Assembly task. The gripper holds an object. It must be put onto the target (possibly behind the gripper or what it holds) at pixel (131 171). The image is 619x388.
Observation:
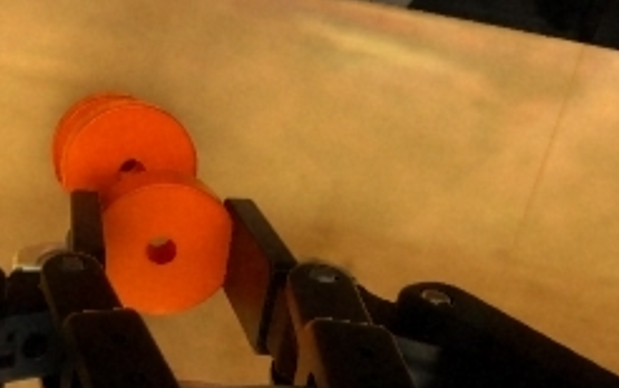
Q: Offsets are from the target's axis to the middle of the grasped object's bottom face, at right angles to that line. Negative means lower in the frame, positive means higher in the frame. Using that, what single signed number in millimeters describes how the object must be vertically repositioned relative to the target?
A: +14 mm
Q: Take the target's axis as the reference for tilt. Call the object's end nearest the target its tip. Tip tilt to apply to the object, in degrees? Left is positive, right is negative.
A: +5°
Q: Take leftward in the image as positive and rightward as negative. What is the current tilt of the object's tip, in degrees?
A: -5°
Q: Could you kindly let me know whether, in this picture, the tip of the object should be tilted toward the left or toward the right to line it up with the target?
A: The tip should be tilted toward the left.
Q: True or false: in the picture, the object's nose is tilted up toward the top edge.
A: True
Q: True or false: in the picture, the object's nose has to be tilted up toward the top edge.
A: False
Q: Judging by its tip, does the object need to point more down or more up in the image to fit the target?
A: down
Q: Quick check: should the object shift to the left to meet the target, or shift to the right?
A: It should shift to the left.
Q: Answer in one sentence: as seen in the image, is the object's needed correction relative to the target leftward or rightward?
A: Its needed correction is leftward.
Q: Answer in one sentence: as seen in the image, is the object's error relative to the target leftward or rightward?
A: Its error is rightward.
